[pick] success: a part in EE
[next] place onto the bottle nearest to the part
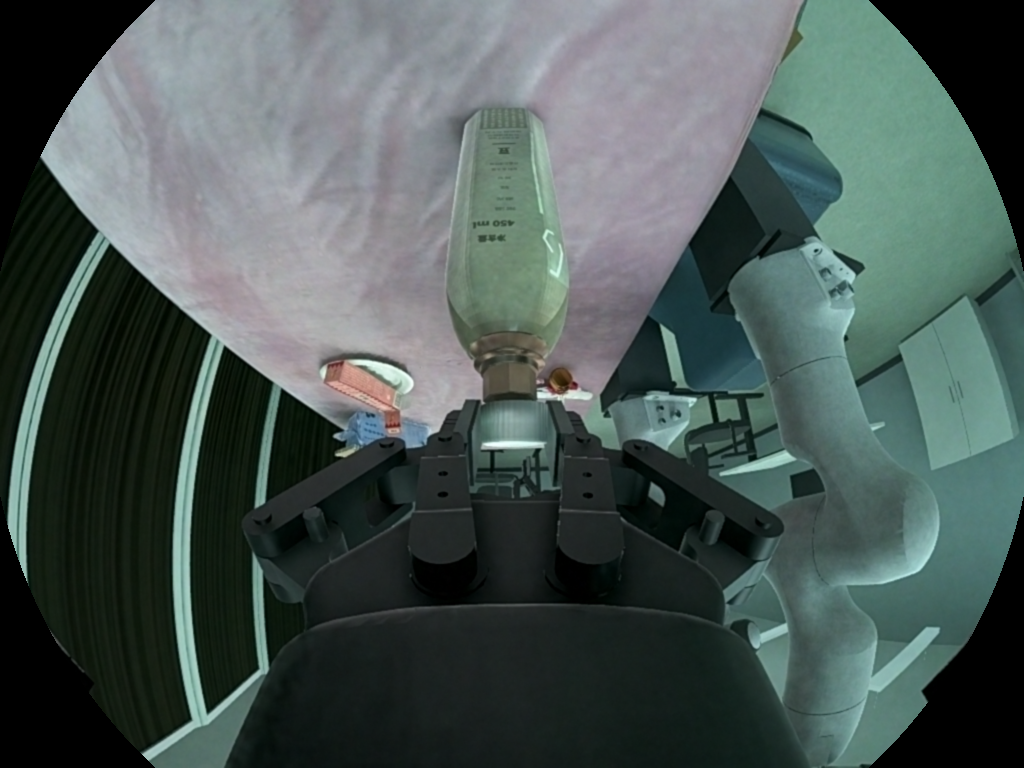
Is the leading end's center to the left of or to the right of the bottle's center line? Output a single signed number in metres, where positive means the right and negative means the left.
0.002
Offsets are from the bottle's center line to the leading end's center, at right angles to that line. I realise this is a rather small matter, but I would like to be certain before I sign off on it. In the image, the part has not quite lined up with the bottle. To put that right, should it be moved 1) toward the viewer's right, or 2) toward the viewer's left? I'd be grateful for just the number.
2
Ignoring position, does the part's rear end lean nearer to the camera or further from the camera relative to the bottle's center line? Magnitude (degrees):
Further, 9 degrees
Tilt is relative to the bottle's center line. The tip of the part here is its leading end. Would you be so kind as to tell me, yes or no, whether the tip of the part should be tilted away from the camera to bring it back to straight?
Yes
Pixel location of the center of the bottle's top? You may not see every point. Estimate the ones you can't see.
(510, 400)
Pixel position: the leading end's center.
(514, 406)
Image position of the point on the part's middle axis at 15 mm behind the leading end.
(514, 441)
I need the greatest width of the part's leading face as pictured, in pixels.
67 px
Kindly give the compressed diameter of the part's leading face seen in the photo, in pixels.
12 px
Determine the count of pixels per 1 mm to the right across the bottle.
2.3
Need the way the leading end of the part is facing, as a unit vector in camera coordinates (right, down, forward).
[-0.01, -0.97, 0.23]
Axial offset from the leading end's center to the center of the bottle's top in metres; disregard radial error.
0.003 m
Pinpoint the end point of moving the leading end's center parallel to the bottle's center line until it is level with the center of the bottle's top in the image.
(514, 400)
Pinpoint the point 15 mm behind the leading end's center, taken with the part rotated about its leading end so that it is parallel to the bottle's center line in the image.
(515, 440)
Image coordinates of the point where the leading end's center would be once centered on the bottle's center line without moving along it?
(510, 406)
